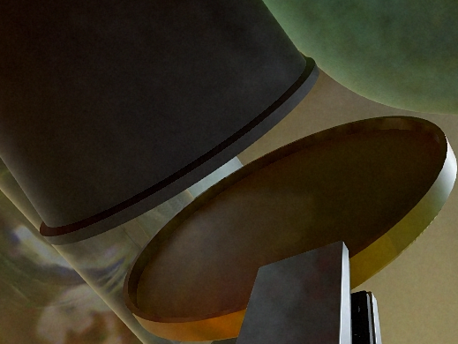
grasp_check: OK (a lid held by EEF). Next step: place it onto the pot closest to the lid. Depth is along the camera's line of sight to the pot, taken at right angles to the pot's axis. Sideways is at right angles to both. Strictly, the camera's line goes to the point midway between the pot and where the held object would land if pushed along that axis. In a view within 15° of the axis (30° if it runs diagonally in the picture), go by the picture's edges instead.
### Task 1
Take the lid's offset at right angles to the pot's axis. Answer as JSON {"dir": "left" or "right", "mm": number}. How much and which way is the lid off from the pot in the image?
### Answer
{"dir": "right", "mm": 13}

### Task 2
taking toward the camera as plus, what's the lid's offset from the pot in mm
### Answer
-8 mm

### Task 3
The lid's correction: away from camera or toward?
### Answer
Toward the camera.

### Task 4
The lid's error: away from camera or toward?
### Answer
Away from the camera.
